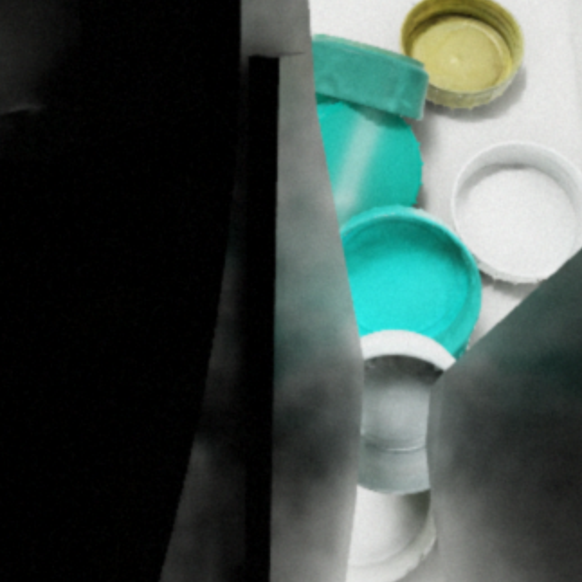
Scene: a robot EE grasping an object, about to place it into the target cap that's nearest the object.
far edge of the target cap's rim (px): x=395, y=372
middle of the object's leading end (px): x=395, y=390
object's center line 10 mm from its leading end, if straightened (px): x=395, y=425
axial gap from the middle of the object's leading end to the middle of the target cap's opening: 29.5 mm
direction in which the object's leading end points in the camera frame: [0.07, -0.21, 0.98]

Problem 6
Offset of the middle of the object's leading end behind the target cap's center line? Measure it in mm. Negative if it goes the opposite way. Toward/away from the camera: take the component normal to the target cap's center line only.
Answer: 5.0
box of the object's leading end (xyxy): [327, 326, 465, 451]
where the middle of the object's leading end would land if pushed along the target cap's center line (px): x=395, y=316
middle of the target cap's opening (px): x=395, y=297
